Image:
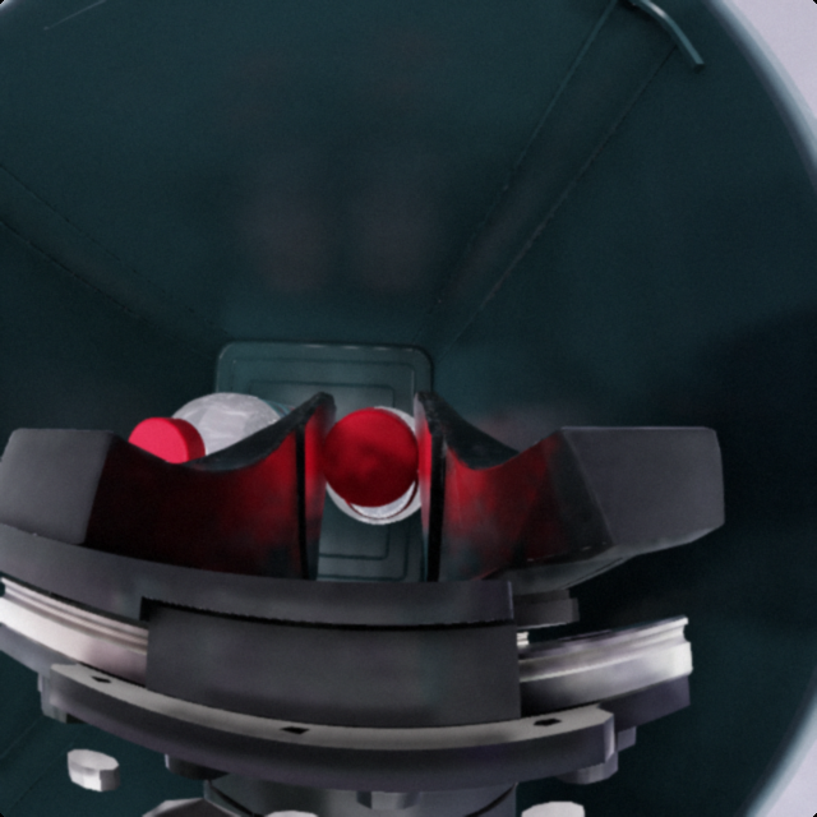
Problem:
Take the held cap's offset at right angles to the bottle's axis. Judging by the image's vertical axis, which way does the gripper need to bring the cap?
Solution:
Down

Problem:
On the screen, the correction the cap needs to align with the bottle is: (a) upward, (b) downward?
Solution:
(b) downward

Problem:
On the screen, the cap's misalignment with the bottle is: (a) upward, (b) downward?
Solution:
(a) upward

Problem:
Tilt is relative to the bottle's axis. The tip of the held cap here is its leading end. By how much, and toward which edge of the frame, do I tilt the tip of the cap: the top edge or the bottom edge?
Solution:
6° toward the bottom edge

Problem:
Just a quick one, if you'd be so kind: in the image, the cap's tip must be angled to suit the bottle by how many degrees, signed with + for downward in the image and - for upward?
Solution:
+6°

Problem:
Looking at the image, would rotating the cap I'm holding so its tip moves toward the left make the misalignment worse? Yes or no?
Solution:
No

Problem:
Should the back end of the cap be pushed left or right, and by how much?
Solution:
Right, 4°

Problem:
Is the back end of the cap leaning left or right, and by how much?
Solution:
Left, 4°

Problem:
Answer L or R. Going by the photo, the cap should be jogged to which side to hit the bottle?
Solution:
R

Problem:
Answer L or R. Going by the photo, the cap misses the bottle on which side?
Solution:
L

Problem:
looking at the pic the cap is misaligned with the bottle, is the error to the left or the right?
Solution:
to the left
